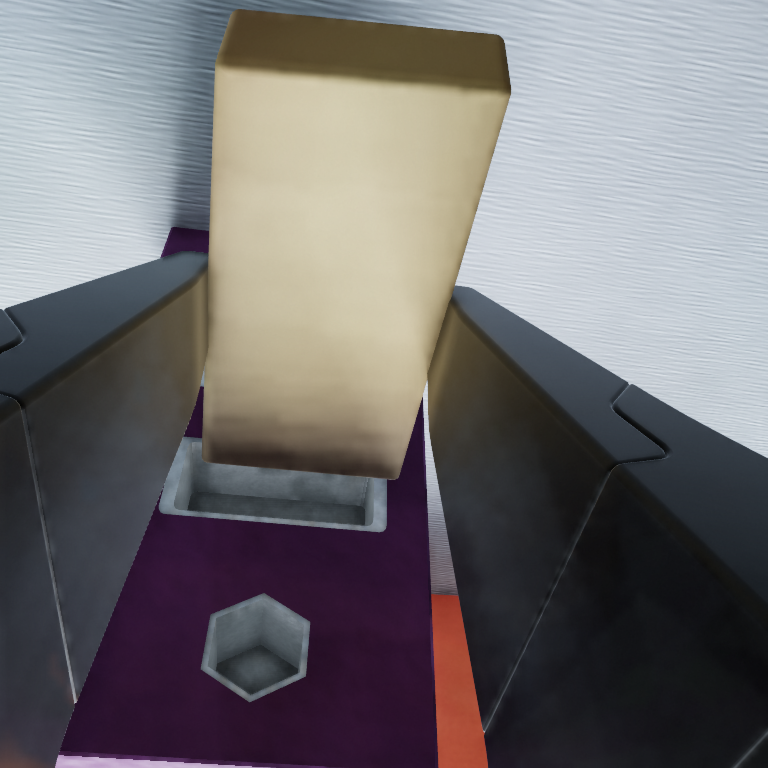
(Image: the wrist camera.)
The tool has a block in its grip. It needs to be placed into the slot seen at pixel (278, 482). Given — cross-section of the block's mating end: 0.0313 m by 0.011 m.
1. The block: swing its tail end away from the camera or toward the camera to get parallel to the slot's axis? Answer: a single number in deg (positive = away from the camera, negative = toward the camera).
7
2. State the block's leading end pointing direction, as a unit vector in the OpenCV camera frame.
[-0.12, 0.63, 0.76]
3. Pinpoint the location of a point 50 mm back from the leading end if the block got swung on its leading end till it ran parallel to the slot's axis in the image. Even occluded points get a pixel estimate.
x=331, y=163
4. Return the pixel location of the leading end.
x=304, y=445
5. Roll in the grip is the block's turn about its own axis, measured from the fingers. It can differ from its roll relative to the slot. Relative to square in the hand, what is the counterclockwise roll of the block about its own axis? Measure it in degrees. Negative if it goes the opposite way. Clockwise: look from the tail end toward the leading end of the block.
0
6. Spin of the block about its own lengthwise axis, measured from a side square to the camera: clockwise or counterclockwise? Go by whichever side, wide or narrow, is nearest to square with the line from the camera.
Clockwise
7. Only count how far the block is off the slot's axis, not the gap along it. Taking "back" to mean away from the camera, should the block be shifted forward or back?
back
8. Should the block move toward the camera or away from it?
away
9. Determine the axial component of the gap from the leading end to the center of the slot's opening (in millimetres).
24.8 mm
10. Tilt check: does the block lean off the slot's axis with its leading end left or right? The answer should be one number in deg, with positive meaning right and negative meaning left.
1
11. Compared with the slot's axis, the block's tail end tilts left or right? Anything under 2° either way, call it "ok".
ok
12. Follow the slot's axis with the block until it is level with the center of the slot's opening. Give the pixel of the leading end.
x=295, y=535
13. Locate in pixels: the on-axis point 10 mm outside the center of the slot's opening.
x=280, y=448
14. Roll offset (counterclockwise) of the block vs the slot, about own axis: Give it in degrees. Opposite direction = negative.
0
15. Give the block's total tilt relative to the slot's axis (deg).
7°
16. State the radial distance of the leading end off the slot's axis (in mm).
12.7 mm
